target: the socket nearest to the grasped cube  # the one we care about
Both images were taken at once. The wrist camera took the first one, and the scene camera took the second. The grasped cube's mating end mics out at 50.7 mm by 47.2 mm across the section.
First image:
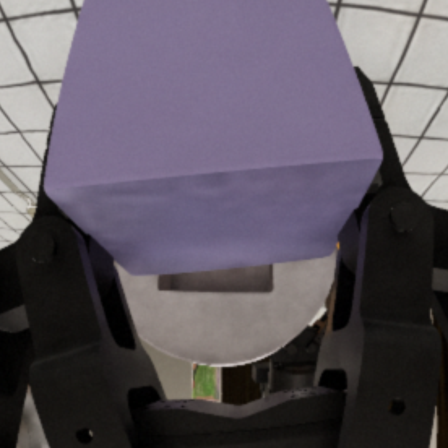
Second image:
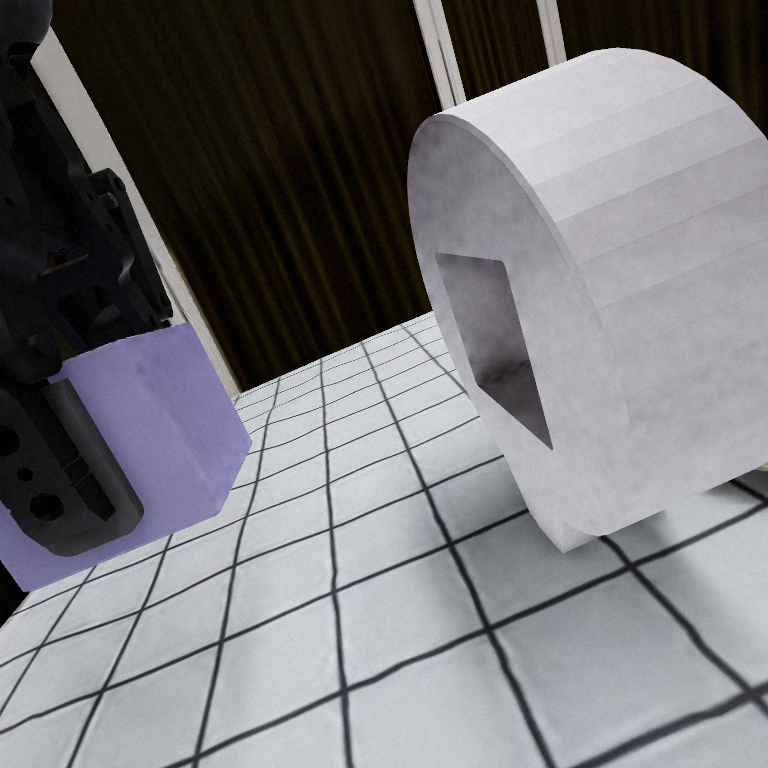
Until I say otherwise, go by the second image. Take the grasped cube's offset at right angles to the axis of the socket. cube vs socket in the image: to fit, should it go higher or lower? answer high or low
low

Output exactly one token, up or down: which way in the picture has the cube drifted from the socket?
up

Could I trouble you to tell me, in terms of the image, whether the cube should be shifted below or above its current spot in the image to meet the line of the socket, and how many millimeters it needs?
Below, 14.7 mm

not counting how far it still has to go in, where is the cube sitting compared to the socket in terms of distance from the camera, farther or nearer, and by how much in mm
farther, 3.5 mm
